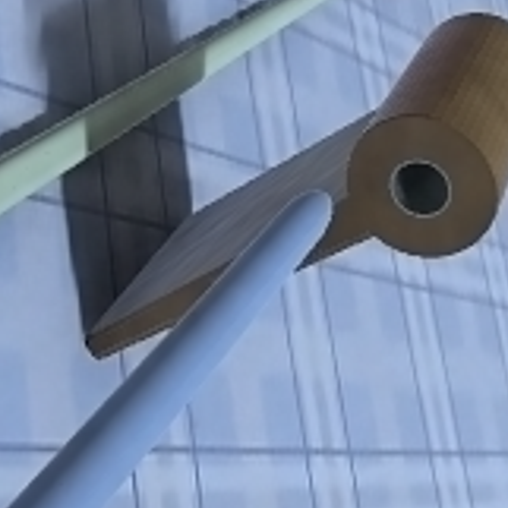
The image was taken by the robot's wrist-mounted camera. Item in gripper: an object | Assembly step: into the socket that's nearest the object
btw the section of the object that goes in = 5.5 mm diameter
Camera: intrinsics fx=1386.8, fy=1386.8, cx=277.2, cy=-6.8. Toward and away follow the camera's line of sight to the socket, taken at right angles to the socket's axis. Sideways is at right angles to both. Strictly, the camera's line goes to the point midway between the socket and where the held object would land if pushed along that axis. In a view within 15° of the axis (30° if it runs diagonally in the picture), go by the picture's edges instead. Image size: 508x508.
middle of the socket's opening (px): (420, 188)
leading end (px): (324, 196)
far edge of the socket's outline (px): (407, 209)
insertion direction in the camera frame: [0.32, -0.31, 0.89]
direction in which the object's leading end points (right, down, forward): [0.41, -0.32, 0.85]
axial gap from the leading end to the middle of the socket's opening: 18.5 mm
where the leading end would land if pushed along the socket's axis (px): (367, 132)
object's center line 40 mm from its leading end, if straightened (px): (191, 395)
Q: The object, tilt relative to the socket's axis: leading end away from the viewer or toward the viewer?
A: toward
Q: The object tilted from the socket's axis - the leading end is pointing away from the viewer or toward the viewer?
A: toward
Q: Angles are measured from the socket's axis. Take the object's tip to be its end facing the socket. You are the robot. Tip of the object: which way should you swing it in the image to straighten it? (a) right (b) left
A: b
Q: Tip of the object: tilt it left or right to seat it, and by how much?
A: Left by 4°
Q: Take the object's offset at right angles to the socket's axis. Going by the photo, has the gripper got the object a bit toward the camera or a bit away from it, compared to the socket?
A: A bit toward the camera, 2.9 mm.
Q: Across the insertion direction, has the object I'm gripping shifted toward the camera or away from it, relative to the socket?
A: It has shifted toward the camera.
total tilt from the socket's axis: 6 deg
